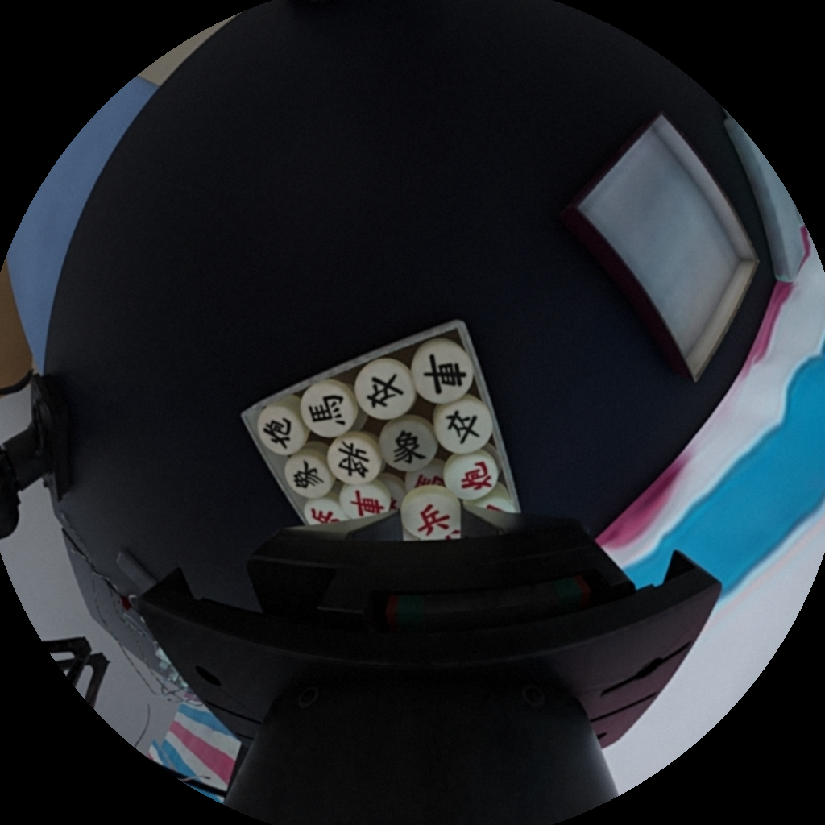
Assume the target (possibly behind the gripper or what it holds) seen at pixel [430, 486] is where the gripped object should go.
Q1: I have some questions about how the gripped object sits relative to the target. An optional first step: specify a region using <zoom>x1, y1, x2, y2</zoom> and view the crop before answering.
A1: <zoom>370, 410, 510, 550</zoom>
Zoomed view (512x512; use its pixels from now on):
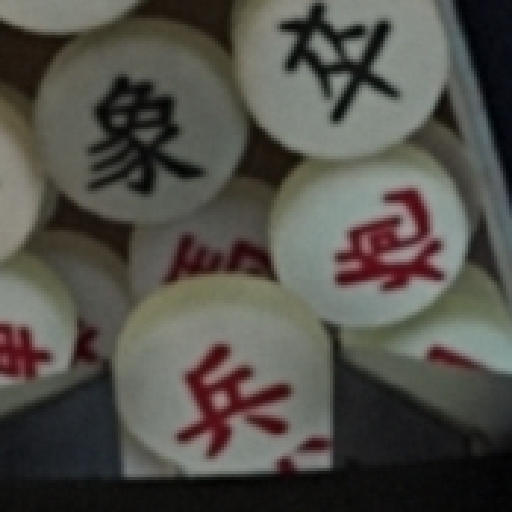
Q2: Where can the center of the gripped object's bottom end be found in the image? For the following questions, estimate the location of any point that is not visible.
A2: [223, 352]
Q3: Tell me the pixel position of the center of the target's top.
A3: [220, 279]
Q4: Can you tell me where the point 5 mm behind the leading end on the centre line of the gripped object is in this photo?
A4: [223, 377]
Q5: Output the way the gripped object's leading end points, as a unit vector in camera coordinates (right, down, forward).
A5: [0.05, -0.34, 0.94]
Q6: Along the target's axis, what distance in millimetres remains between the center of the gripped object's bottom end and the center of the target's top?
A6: 20.8 mm
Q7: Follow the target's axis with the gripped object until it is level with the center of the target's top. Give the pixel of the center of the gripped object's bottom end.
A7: [221, 263]
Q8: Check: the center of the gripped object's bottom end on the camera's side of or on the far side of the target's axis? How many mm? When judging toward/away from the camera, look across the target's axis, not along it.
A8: Camera's side, 2.7 mm
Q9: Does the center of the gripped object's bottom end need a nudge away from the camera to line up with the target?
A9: Yes
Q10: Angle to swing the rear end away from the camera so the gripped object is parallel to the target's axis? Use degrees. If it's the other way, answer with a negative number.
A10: 0
